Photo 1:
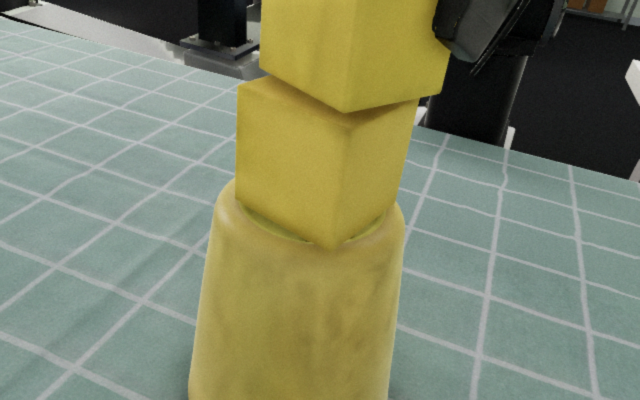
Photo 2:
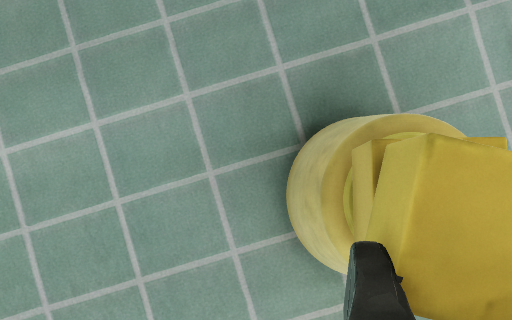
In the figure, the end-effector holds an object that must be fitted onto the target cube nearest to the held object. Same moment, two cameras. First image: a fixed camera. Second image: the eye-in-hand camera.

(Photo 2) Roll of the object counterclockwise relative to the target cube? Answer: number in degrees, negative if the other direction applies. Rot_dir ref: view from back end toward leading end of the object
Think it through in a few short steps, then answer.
Across its leading end, its midline runs from (423,292) to (453,159)
Matched to the target cube, that would run from (440,293) to (436,157)
So it's rolled about 14° clockwise
Answer: -14
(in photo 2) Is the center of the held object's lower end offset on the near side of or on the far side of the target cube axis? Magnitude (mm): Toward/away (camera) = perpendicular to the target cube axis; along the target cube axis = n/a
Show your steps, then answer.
Photo 2: leading end at (438,225), target cube at (441,204)
Photo 1: leading end at (348,81), target cube at (331,89)
Let g be the gap along the axis, d the offset away from photo 2's camera, and s the offset downward in photo 2
s ≈ 5.5 mm
In photo 2 it looks -0.4 mm out along the axis: 0.3 g + 0.95 d - 0.06 s = -0.4
In photo 1 it looks 2.8 mm out along the axis: 0.94 g + 0.23 d + 0.25 s = 2.8
Solving: g = 1.7 mm, d = -0.6 mm
Answer: near side, 0.6 mm
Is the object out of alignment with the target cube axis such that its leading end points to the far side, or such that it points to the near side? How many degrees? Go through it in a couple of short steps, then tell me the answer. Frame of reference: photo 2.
Leading end at (438,225)
30 mm back along its center line: (490,238)
If it were straight, that would be at (486,236)
The difference has a component of 3.9 px to the far side
At about 5.22 px/mm, that's 3.9 / 5.22 = 0.7 mm
Its back end leans asin(0.7 / 30) = 1° that way, so its leading end points to the near side
Answer: near side, 1 deg
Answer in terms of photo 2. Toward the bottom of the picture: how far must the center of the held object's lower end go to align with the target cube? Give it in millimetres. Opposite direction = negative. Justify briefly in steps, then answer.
Leading end at (438,225), target cube at (441,204)
Gap along the axis ≈ 1.6 mm
Pushed straight on, it lands at (436,224)
Its miss has a component of 21.5 px toward the bottom of the picture
Scale that way ≈ 3.92 px/mm
Offset = 21.5 / 3.92 = 5.5 mm
Answer: -5.5
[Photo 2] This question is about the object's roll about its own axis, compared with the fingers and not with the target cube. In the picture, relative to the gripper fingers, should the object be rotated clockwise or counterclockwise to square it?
It should be rotated counterclockwise.
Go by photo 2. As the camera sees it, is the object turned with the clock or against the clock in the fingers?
with
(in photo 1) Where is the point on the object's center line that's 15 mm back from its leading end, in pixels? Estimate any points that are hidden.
(357,22)
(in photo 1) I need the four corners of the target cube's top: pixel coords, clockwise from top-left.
(234,83), (318,59), (422,95), (350,131)
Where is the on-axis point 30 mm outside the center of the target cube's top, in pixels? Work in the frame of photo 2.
(489,208)
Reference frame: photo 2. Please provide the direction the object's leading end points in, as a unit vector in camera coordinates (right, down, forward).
[0.01, 0.04, 1.00]
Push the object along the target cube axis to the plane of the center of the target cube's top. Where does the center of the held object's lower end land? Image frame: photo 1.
(347,87)
